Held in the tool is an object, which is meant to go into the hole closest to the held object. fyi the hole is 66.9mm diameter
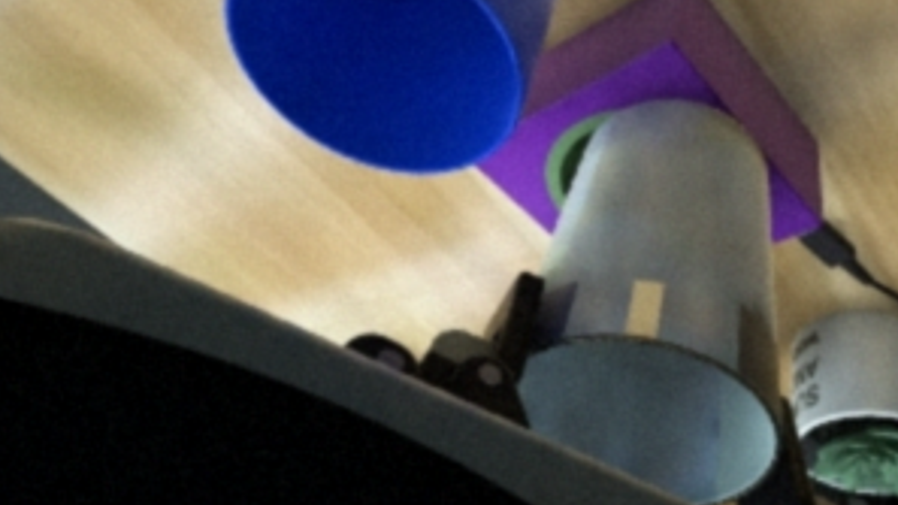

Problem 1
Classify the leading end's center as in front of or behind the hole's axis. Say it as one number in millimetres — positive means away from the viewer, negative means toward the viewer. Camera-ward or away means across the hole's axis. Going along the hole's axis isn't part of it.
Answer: -15.9
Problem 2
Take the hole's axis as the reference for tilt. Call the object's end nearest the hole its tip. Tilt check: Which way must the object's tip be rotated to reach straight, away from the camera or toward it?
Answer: The tip must be rotated 5° toward the camera.
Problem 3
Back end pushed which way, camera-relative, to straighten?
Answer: Away from the camera.
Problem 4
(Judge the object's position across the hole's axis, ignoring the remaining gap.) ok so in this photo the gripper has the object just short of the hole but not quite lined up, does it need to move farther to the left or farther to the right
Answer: farther to the left
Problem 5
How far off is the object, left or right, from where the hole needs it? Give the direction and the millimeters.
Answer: 8.7 mm right
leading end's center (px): [675, 170]
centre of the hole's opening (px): [647, 190]
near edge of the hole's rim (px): [658, 123]
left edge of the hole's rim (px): [559, 173]
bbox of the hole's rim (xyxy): [560, 121, 737, 248]
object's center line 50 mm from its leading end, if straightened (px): [656, 287]
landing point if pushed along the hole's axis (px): [676, 164]
